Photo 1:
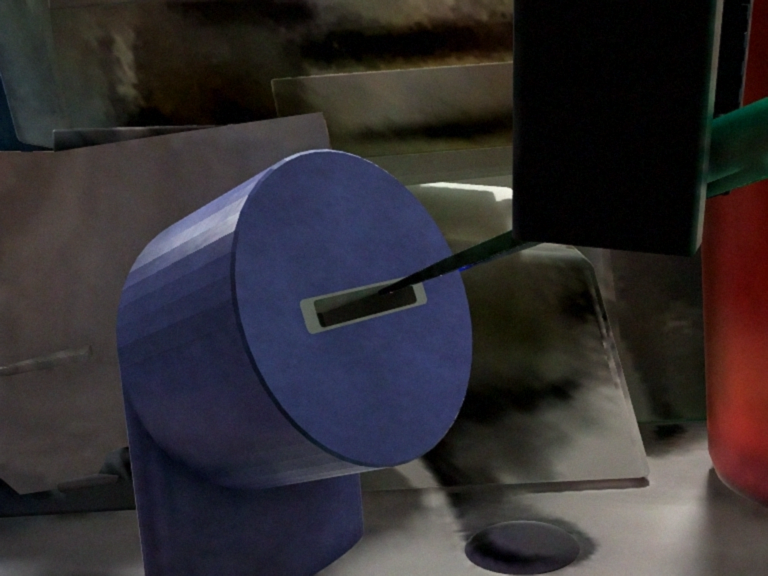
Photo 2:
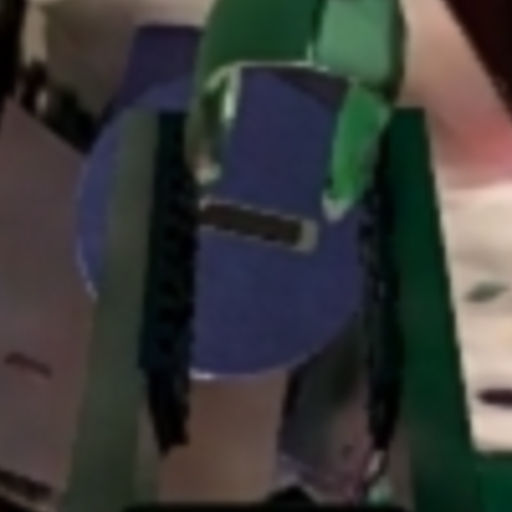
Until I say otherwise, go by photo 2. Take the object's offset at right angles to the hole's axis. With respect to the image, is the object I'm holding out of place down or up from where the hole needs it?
down
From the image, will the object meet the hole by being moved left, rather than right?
Yes
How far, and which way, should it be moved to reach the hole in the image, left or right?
4.4 mm left
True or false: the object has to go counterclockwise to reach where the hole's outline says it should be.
False.
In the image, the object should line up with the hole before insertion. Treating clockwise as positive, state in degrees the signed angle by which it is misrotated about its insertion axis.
-3°
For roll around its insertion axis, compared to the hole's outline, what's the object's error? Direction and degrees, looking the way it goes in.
Counterclockwise 3°
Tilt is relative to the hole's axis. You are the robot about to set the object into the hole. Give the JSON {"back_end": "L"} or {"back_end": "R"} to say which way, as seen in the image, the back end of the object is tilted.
{"back_end": "L"}
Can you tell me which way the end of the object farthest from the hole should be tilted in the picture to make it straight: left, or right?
Right
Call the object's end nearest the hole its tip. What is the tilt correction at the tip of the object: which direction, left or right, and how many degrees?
Left, 6°
